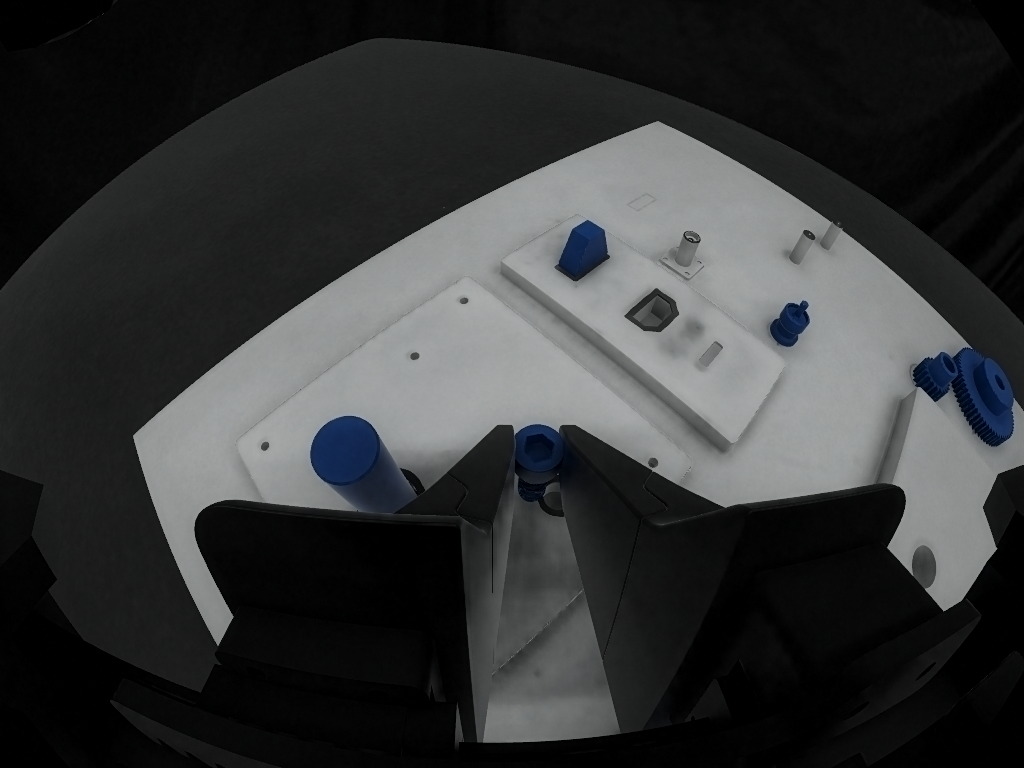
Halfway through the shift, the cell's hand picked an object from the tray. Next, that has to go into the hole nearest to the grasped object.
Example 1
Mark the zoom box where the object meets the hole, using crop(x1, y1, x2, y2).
crop(450, 420, 600, 570)
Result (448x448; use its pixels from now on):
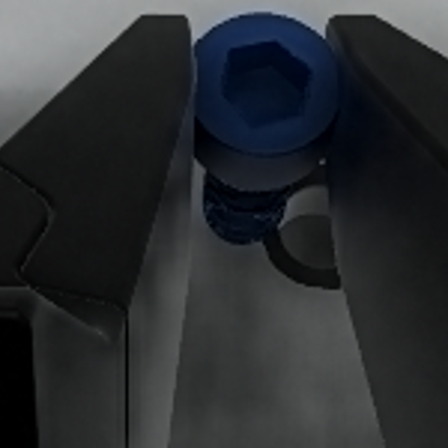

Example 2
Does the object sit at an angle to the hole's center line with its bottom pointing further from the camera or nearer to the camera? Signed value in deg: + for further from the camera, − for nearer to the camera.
-2.8

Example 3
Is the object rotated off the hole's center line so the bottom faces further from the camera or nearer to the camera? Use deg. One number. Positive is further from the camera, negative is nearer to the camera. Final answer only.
-2.8
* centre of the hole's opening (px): (323, 226)
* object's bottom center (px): (243, 205)
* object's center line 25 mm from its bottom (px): (261, 98)
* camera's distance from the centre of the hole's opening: 12.9 cm
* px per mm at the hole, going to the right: 10.2
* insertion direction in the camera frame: [-0.01, 0.52, 0.85]
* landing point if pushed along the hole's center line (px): (243, 207)
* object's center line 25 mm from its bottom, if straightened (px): (259, 111)
